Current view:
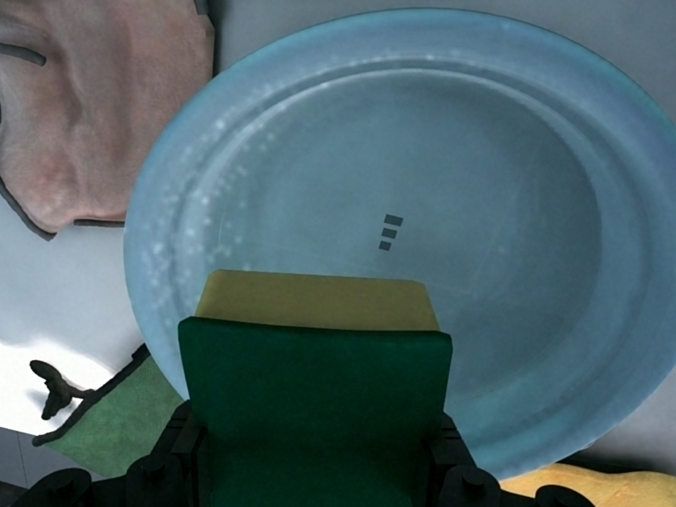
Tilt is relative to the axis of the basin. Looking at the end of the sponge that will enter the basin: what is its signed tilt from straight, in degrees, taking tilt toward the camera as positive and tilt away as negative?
-5°
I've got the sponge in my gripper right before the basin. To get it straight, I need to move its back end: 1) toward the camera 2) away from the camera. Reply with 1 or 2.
2
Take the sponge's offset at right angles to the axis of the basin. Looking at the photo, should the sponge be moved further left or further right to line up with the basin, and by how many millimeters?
Further right, 27.2 mm
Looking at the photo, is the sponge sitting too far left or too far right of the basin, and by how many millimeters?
Too far left, 27.2 mm
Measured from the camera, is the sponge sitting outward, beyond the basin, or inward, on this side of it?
Inward
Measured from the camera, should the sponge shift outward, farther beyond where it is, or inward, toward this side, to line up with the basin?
Outward
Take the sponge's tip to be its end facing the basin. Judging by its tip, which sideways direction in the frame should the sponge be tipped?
Right
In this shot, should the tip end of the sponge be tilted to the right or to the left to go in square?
It should be tilted to the right.
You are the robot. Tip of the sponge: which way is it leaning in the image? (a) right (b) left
b
